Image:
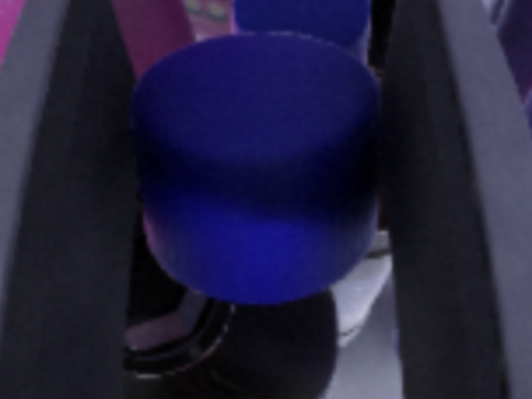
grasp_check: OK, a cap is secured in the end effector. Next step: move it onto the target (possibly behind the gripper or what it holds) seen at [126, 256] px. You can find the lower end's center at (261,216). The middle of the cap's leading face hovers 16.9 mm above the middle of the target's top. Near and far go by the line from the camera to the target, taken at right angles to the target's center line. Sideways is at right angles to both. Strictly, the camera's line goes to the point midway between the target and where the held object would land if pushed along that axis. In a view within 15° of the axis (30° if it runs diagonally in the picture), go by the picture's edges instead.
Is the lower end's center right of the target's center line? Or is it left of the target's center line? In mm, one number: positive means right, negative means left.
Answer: +19.1
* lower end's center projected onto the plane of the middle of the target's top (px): (264,262)
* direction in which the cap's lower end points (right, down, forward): [0.04, 0.87, 0.49]
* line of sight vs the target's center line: 24 degrees

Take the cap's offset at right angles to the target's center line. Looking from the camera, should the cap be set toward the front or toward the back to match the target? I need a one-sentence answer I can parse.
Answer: It should be set toward the back.
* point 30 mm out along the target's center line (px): (69,158)

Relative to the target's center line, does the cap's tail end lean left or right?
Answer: right

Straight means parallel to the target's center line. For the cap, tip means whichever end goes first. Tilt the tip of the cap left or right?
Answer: Right
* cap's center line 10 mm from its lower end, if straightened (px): (259,178)
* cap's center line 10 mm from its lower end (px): (257,151)

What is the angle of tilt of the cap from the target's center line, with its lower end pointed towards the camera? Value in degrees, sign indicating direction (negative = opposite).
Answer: +22

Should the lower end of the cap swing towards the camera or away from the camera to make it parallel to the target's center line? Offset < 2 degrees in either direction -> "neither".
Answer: away
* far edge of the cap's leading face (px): (224,152)
